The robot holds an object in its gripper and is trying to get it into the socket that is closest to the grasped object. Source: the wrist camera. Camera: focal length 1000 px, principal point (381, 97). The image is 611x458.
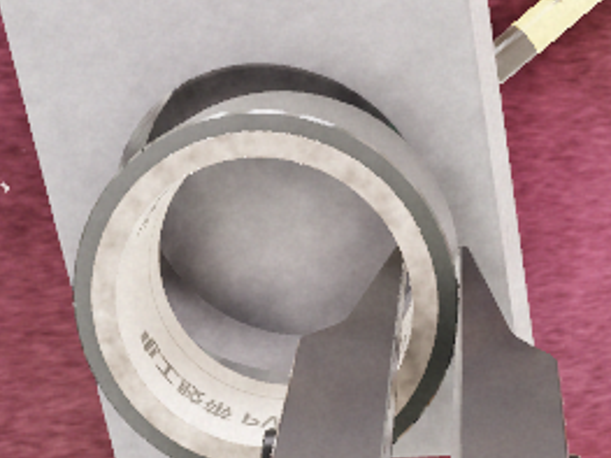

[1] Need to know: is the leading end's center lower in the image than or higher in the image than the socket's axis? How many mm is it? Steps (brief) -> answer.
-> Leading end at (286, 260), socket at (270, 223)
Gap along the axis ≈ 8.3 mm
Pushed straight in, it lands at (298, 240)
Its miss has a component of 14.7 px down in the image
Scale that way ≈ 5.29 px/mm
Offset = 14.7 / 5.29 = 2.8 mm
Final answer: Lower, 2.8 mm
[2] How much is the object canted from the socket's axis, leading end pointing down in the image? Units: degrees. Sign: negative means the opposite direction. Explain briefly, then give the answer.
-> Leading end at (286, 260)
20 mm back along its center line: (264, 300)
If it were straight, that would be at (253, 317)
The difference has a component of 17.3 px up in the image
At about 6.12 px/mm, that's 17.3 / 6.12 = 2.8 mm
Its rear end leans asin(2.8 / 20) = 8° that way, so its leading end points down in the image
Final answer: 8
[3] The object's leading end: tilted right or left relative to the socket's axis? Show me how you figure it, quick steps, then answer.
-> Leading end at (286, 260)
20 mm back along its center line: (264, 300)
If it were straight, that would be at (253, 317)
The difference has a component of 11.3 px right
At about 6.58 px/mm, that's 11.3 / 6.58 = 1.7 mm
Its rear end leans asin(1.7 / 20) = 5° that way, so its leading end points left
Final answer: Left
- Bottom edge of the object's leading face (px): (287, 422)
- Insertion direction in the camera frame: [0.16, -0.27, 0.95]
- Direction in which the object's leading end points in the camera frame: [0.07, -0.13, 0.99]
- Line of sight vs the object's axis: 19°
